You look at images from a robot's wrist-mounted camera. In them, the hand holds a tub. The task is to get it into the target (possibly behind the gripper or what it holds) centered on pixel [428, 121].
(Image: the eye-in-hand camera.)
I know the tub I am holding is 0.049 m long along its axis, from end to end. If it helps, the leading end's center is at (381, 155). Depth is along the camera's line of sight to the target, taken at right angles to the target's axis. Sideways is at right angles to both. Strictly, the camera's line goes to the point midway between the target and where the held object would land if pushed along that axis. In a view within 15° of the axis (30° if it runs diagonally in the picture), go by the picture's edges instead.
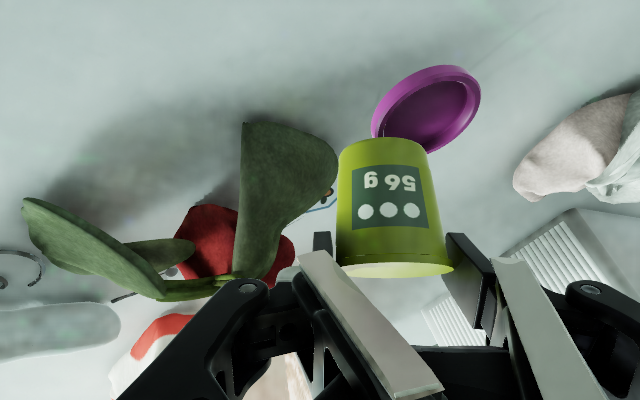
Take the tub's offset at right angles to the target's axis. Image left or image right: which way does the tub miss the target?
Image left

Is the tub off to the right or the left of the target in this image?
The left

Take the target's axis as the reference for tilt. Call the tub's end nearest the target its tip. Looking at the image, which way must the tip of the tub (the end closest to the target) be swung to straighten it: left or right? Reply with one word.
left

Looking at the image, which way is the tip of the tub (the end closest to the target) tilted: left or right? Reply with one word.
right

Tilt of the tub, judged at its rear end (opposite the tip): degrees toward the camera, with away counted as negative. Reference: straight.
-8°

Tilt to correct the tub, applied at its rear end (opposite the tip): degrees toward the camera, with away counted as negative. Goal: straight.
8°
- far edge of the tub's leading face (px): (395, 169)
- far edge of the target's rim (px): (439, 145)
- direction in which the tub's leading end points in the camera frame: [0.01, -0.95, 0.30]
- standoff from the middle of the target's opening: 9.6 mm
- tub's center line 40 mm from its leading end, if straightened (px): (420, 233)
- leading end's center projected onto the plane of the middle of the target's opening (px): (374, 139)
